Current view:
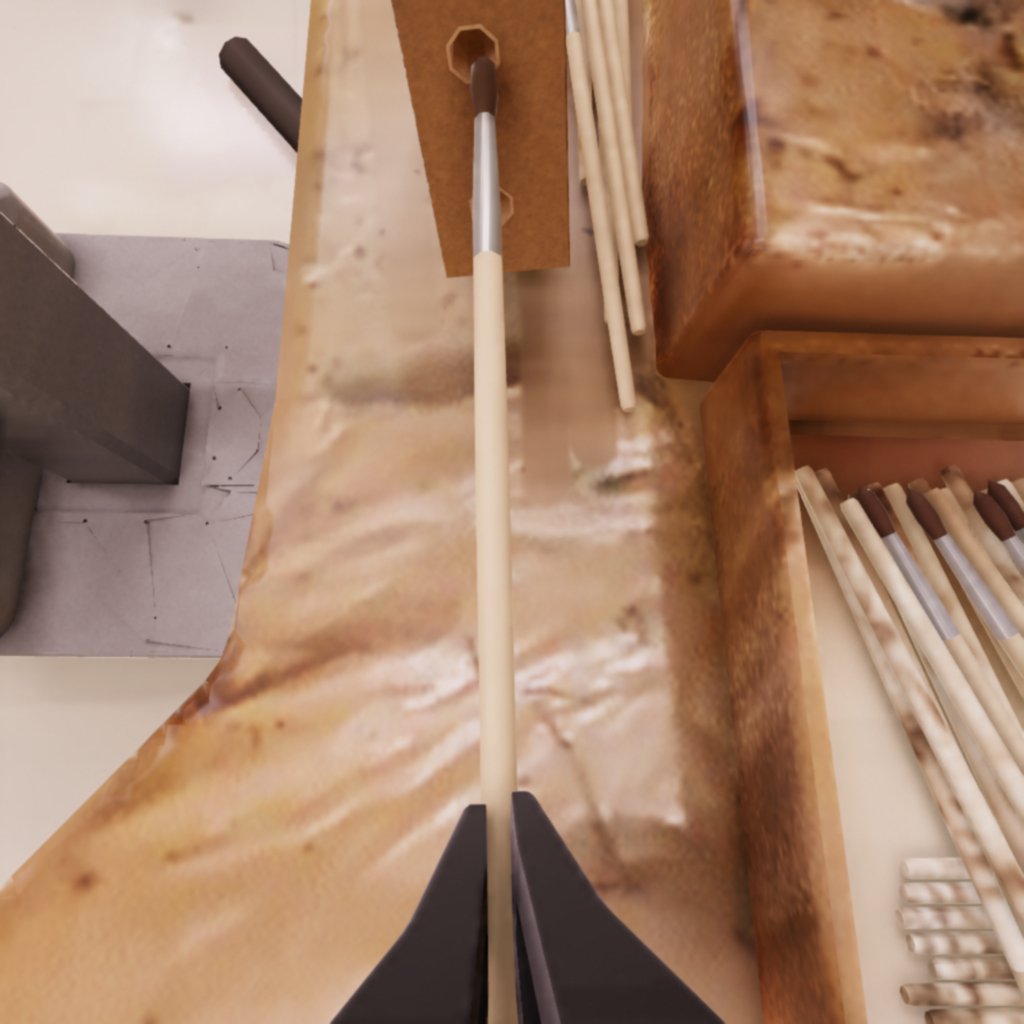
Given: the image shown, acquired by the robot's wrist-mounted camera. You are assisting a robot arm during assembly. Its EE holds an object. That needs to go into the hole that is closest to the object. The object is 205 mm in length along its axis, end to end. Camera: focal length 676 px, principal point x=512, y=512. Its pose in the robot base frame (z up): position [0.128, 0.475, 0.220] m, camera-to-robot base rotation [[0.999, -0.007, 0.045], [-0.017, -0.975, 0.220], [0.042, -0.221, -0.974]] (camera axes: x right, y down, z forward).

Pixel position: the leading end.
x=483, y=54

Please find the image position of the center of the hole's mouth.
x=473, y=55

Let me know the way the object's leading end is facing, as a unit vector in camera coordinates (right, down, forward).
[-0.03, -0.96, 0.27]

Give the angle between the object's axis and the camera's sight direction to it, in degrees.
40

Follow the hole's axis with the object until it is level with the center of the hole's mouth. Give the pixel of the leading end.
x=483, y=51

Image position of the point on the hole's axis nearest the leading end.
x=473, y=57

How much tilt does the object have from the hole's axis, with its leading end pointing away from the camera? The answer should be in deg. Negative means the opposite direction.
-18

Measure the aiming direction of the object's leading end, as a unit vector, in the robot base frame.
[-0.01, 1.00, -0.05]

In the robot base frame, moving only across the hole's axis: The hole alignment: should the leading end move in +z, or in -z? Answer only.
-z

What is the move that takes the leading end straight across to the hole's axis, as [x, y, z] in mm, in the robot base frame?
[-2.3, -0.2, -0.6]

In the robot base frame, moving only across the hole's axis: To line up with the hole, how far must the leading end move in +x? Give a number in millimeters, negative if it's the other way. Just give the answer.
-2

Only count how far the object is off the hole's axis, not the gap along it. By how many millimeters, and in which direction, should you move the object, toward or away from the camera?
1 mm away from the camera

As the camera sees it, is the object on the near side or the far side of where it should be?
the near side
